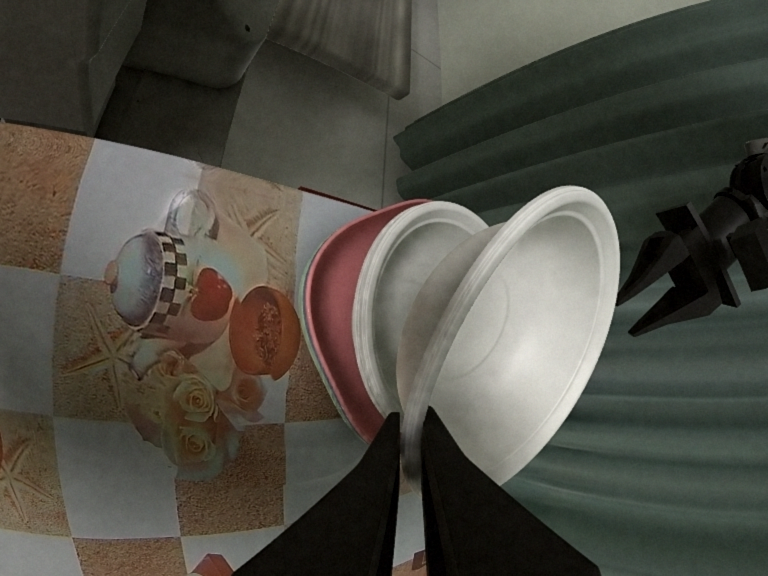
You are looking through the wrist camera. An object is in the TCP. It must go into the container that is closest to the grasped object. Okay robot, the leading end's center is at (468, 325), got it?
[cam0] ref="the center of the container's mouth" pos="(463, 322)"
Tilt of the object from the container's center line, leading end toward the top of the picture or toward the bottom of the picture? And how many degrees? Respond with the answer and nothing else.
23° up
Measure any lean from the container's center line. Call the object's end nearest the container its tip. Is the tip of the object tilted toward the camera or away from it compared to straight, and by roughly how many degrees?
Away from the camera, 2°
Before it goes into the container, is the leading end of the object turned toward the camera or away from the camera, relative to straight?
away
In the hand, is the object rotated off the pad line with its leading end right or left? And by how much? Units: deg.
37° left
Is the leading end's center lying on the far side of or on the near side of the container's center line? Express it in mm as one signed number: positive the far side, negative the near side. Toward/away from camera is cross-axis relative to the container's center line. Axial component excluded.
-26.1
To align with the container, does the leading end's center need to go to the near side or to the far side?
far side
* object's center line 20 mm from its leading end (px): (502, 343)
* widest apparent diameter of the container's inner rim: 226 px
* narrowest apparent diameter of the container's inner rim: 145 px
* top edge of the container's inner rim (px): (460, 211)
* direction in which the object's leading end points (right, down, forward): [-0.56, -0.31, 0.77]
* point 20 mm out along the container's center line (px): (493, 321)
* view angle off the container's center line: 52°
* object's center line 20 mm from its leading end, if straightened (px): (505, 325)
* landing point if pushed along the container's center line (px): (431, 326)
